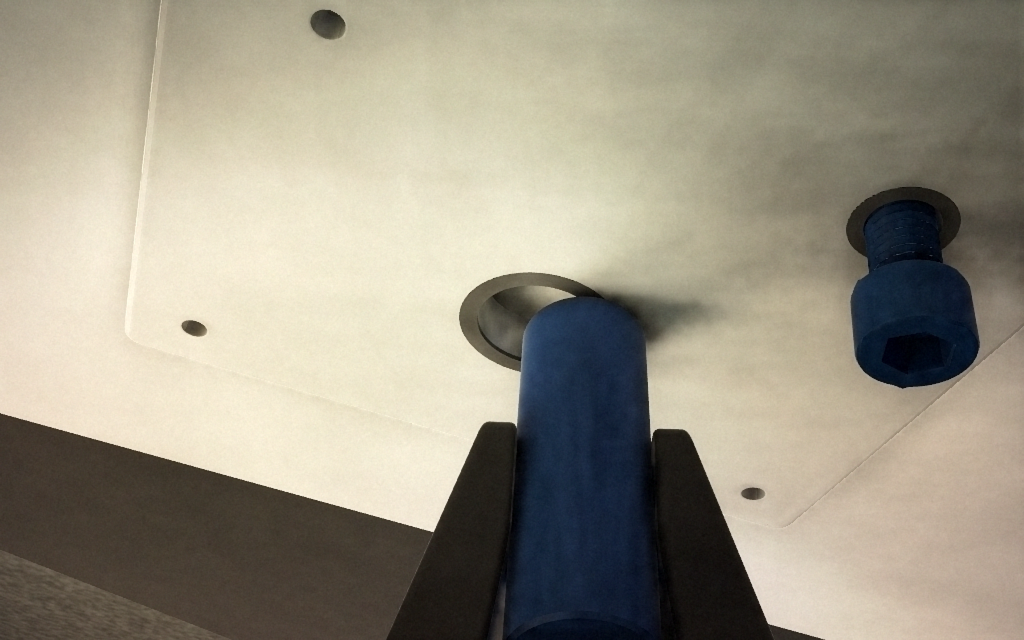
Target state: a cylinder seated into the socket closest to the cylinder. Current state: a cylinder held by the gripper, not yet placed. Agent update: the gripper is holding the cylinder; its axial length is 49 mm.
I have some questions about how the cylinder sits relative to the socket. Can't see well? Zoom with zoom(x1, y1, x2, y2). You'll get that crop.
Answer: zoom(350, 150, 840, 640)
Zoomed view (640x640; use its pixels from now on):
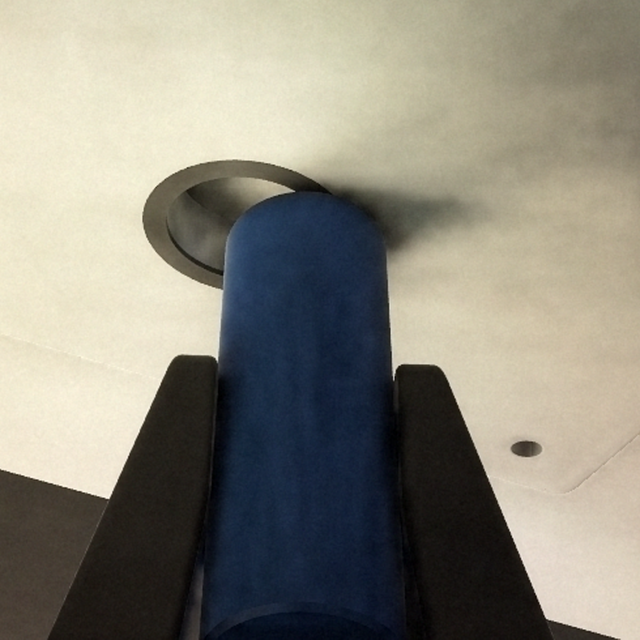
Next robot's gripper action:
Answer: Swing the cylinder's rear end 3° to the left and 10° away from the viewer, pivoting on its leading end. Shift the cylinder 6.3 mm to the left and 1.4 mm away from the viewer. Then slide it straight in.
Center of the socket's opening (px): x=246, y=231
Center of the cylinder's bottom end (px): x=305, y=249
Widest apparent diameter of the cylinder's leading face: 160 px
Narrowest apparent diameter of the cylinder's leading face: 119 px
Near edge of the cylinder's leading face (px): x=313, y=188
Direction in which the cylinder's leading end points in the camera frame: [0.05, -0.65, 0.76]
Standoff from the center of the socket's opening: 2.6 mm
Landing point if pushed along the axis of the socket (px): x=307, y=230
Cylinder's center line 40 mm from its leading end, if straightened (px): x=267, y=613
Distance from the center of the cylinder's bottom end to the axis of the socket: 6.4 mm
